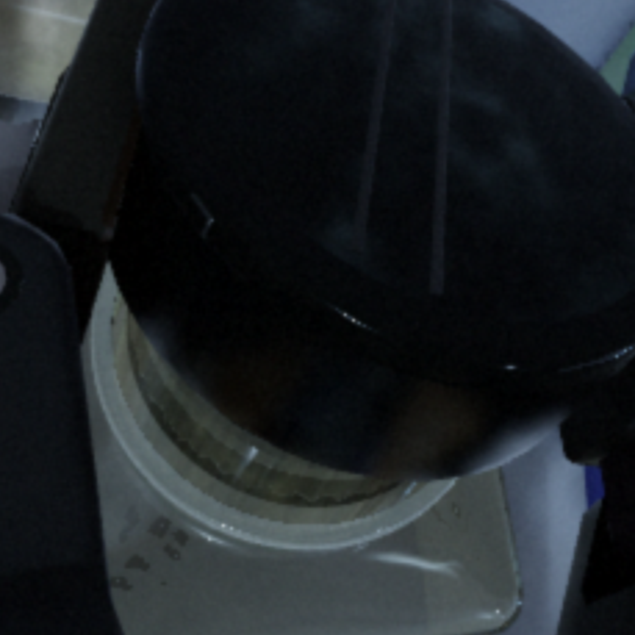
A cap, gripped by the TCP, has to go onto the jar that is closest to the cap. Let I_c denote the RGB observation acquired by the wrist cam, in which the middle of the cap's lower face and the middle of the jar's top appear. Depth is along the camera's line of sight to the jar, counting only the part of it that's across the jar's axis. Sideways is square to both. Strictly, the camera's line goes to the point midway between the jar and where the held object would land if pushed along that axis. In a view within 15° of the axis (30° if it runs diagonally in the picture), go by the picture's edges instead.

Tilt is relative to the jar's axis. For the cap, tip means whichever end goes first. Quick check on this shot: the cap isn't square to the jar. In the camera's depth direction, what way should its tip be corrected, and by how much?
Away from the camera, 8°
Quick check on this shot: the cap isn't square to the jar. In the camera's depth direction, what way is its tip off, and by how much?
Toward the camera, 8°
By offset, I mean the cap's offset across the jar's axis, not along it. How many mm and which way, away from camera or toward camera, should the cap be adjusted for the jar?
3.7 mm away from the camera.
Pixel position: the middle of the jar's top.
(338, 271)
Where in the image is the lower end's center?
(363, 234)
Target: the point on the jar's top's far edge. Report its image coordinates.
(409, 146)
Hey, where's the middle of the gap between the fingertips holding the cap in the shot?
(389, 66)
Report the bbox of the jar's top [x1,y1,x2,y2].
[133, 117, 519, 473]
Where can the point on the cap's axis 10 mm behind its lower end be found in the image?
(400, 173)
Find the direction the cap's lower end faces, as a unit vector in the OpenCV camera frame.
[-0.39, 0.68, 0.63]
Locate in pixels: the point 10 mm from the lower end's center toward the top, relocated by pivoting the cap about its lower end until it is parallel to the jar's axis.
(393, 181)
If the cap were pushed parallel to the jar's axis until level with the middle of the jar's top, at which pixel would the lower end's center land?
(328, 295)
